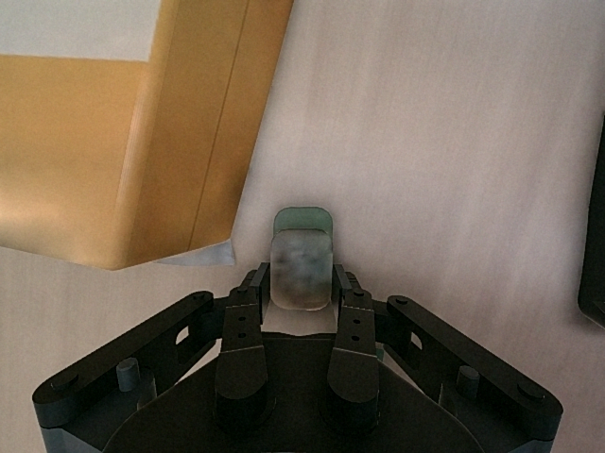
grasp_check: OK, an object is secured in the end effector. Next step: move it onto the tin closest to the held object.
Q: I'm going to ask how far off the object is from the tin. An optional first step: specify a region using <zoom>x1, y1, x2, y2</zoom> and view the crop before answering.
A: <zoom>220, 170, 410, 360</zoom>
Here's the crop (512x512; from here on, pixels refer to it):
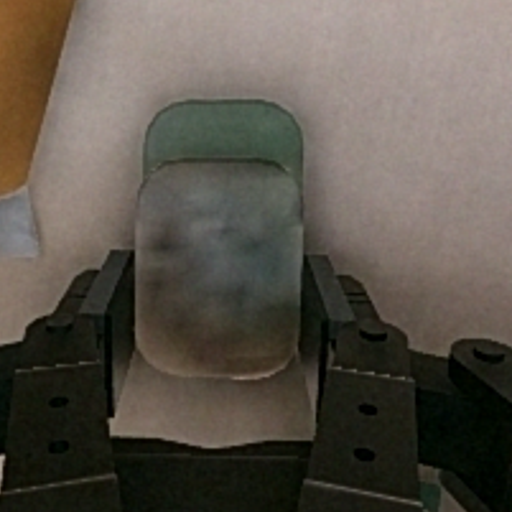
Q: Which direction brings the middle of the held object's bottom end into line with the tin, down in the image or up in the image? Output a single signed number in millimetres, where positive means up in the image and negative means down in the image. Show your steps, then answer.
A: Leading end at (217, 266), tin at (221, 209)
Gap along the axis ≈ 5.4 mm
Pushed straight on, it lands at (218, 259)
Its miss has a component of 50.6 px down in the image
Scale that way ≈ 3.97 px/mm
Offset = 50.6 / 3.97 = 12.7 mm
=> 12.7
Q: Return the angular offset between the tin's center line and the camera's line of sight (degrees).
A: 13°
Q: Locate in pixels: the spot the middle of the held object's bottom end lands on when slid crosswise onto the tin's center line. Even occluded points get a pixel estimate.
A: (220, 214)
